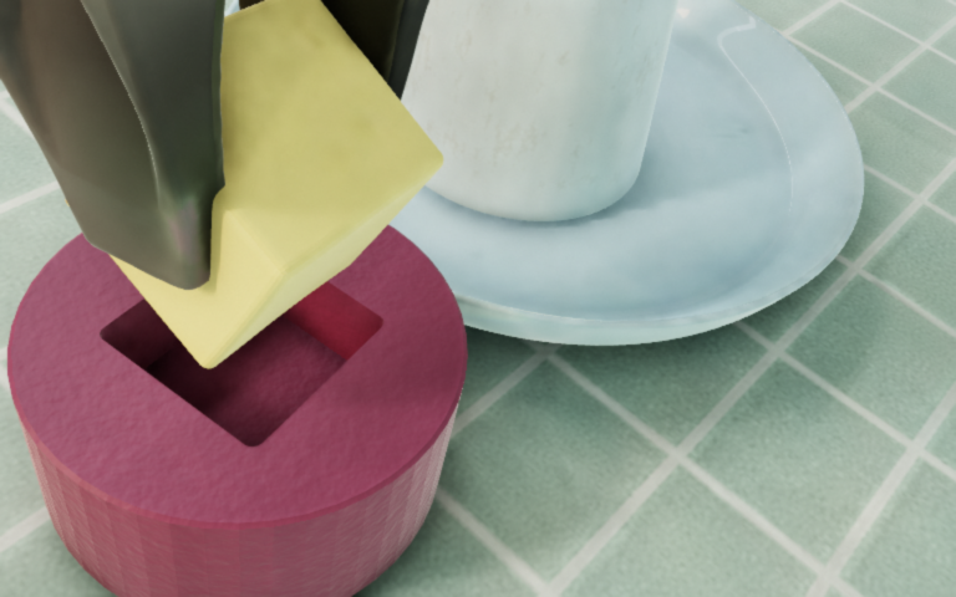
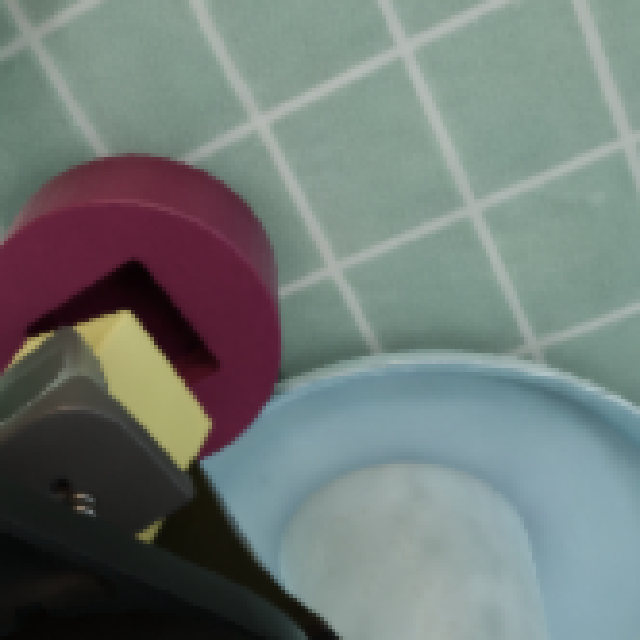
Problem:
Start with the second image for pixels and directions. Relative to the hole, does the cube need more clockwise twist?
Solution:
No.
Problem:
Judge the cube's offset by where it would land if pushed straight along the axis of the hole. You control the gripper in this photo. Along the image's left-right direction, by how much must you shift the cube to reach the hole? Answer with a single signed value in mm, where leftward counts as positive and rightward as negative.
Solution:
+1.0 mm
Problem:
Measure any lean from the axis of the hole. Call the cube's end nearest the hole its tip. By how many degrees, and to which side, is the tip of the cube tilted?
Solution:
16° to the right
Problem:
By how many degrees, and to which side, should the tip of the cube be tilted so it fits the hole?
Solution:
16° to the left
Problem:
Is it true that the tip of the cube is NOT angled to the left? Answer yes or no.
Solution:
yes
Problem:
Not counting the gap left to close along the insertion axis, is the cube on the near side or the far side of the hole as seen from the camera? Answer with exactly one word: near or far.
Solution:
near
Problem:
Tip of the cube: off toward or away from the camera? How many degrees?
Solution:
Toward, 19°
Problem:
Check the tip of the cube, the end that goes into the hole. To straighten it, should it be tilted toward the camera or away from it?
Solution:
Away from it
